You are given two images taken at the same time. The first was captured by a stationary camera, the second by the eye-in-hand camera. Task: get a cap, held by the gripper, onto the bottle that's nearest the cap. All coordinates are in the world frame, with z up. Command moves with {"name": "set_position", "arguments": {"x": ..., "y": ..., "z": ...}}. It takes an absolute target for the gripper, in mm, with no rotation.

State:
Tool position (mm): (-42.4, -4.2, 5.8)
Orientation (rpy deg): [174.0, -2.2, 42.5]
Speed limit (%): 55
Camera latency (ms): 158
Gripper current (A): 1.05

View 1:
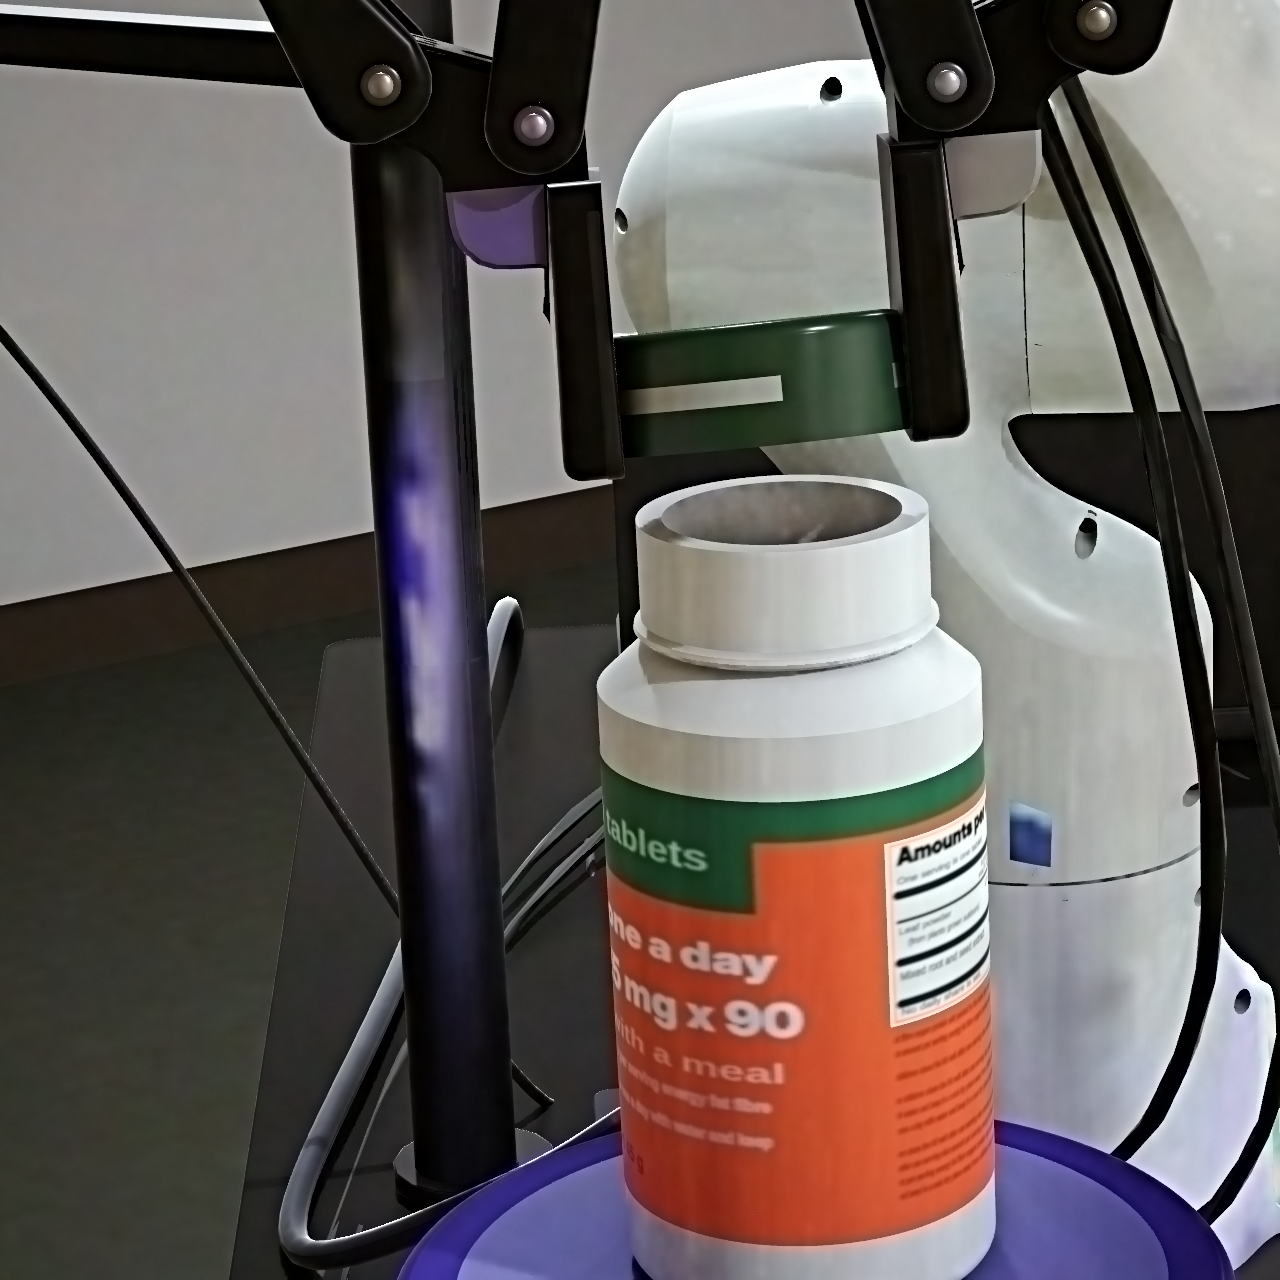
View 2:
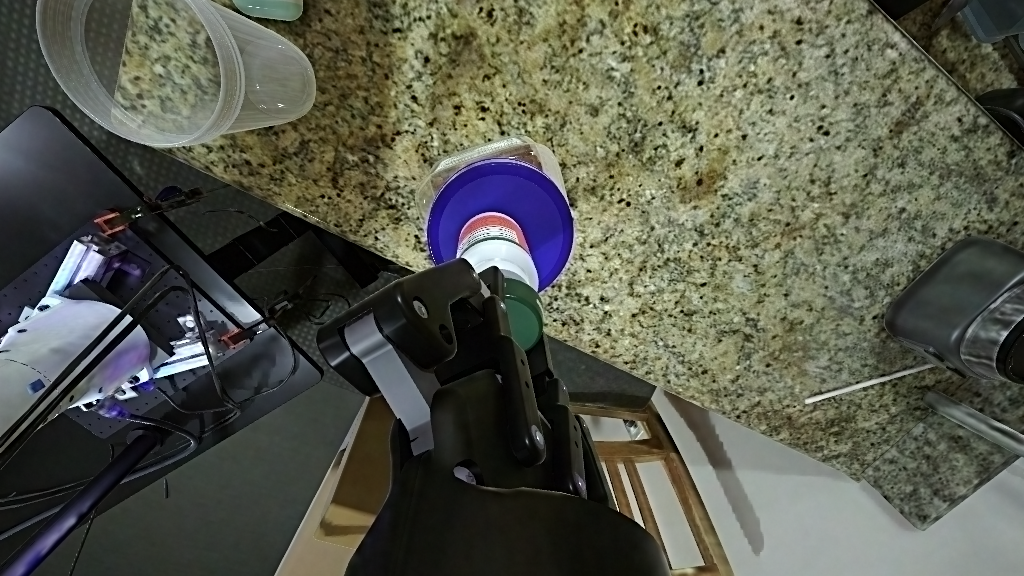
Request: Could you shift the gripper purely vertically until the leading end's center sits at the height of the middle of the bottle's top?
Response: {"name": "set_position", "arguments": {"x": -42.4, "y": -4.2, "z": -4.5}}

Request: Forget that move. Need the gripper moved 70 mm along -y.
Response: {"name": "set_position", "arguments": {"x": -42.4, "y": -74.2, "z": 5.8}}

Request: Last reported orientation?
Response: [174.0, -2.2, 42.5]
